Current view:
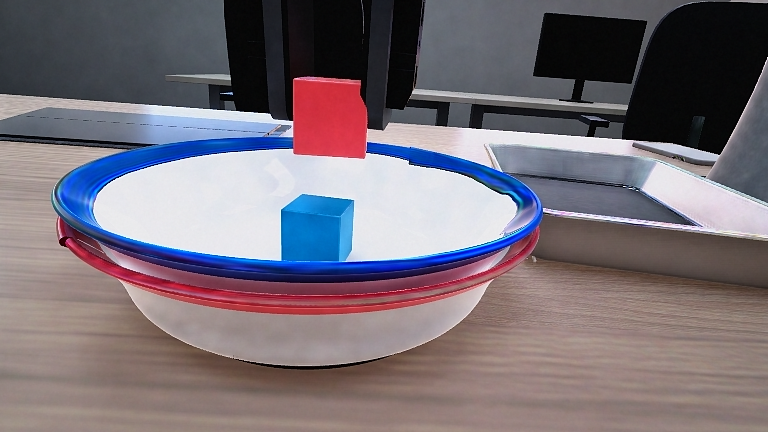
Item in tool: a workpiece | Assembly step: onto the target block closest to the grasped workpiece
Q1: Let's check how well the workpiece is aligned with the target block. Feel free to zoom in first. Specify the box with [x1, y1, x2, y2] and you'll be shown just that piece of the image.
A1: [200, 40, 480, 320]
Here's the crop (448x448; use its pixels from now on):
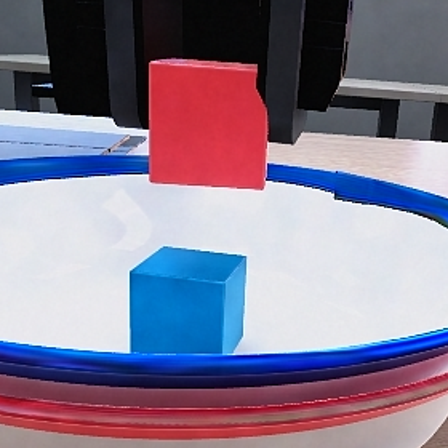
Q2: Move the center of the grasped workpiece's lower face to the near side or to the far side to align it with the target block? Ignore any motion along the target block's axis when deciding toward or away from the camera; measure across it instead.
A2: Far side
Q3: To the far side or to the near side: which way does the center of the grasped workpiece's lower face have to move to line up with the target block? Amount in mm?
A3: 11.7 mm to the far side
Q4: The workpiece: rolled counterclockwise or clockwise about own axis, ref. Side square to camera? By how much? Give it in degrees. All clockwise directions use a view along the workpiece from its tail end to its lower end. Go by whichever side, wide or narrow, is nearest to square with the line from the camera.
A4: 5.0 deg clockwise
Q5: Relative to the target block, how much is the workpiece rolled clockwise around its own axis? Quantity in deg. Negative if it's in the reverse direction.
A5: -10.4
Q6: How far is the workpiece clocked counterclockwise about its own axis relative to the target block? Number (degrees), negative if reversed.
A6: 10.4
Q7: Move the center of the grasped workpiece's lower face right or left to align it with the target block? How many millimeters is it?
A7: 3.7 mm left
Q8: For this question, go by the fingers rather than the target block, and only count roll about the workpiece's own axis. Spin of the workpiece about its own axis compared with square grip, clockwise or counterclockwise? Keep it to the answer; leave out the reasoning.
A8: Counterclockwise
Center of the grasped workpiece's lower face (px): x=212, y=176
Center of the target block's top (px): x=191, y=262
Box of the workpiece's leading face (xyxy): [148, 163, 266, 190]
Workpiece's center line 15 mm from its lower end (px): x=214, y=94
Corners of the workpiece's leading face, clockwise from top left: x=166, y=163, x=266, y=169, x=264, y=190, x=148, y=183
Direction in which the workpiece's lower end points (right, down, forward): [-0.07, 0.94, 0.34]
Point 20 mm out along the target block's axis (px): x=193, y=169
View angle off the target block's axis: 72.2 deg
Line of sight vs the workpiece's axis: 78.5 deg
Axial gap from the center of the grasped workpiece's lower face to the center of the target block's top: 21.0 mm
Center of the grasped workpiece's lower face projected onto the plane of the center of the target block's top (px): x=208, y=280
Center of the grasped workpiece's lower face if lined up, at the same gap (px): x=193, y=164
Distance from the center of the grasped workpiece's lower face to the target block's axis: 12.3 mm
